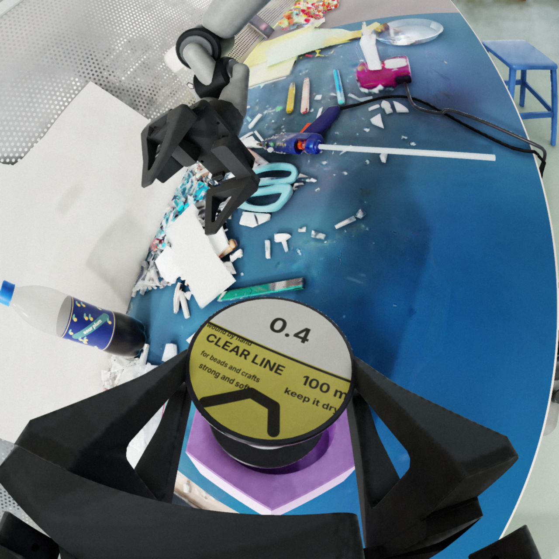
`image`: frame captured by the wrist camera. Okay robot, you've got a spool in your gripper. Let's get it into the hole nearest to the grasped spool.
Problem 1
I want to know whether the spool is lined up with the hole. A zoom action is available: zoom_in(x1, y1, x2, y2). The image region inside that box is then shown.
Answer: zoom_in(160, 290, 390, 520)
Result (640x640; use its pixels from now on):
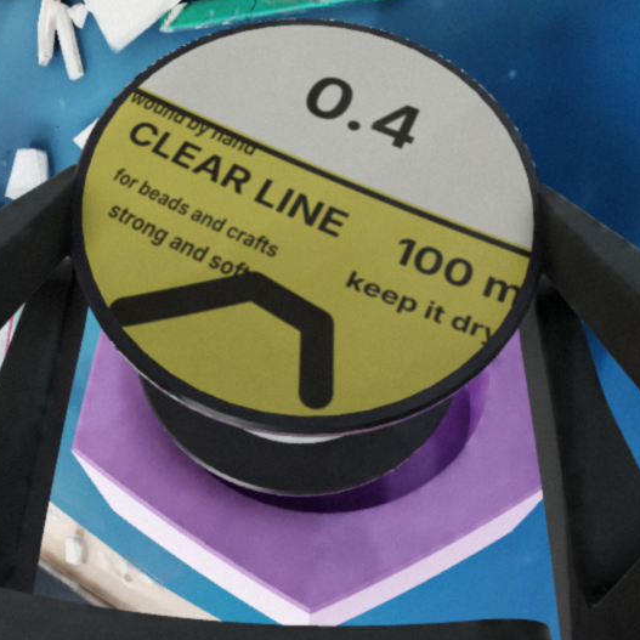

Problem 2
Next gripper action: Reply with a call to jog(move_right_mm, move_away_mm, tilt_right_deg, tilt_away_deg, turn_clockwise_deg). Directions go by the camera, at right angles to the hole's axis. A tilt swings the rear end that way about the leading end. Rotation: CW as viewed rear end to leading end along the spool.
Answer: jog(5.3, 0.1, -1, 10, 0)
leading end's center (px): (299, 339)
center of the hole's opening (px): (323, 356)
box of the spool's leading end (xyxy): [137, 202, 459, 496]
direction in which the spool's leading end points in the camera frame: [-0.06, 0.73, 0.68]
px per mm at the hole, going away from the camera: 3.9
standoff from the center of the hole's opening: 7.5 mm
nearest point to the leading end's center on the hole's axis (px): (324, 340)
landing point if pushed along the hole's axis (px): (298, 355)
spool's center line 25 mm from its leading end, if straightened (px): (300, 276)
